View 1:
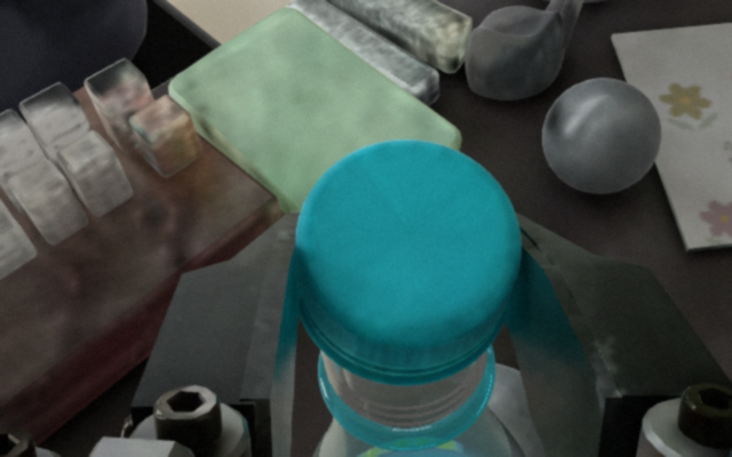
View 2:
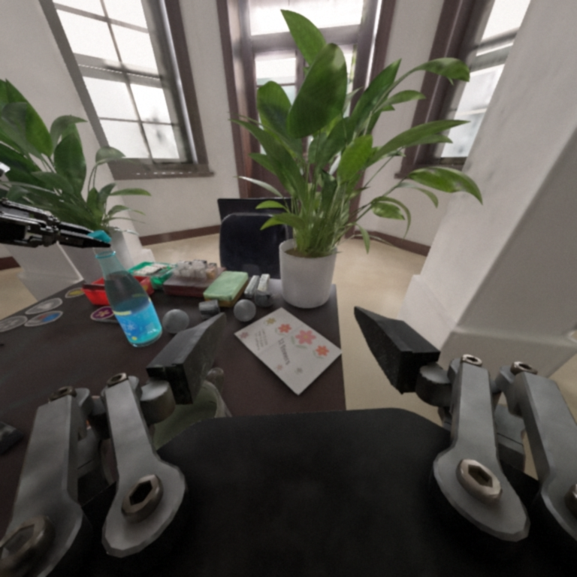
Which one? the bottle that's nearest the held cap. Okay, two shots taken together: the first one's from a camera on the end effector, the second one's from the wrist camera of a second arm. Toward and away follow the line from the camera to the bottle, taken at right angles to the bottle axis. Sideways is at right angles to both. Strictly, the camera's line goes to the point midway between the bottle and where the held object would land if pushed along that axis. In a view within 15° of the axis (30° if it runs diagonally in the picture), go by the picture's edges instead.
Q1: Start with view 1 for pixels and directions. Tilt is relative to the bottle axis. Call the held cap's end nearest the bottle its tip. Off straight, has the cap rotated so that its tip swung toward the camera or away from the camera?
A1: Away from the camera
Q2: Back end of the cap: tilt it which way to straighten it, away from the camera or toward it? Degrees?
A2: Away from the camera, 13°
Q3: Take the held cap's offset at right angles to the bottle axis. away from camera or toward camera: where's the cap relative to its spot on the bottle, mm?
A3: away from camera, 3 mm
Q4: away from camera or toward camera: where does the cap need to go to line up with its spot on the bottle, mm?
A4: toward camera, 3 mm
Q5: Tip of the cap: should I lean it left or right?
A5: Right.
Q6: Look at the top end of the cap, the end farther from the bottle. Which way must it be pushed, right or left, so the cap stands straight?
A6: Left
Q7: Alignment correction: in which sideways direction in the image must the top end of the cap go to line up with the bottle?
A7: Left
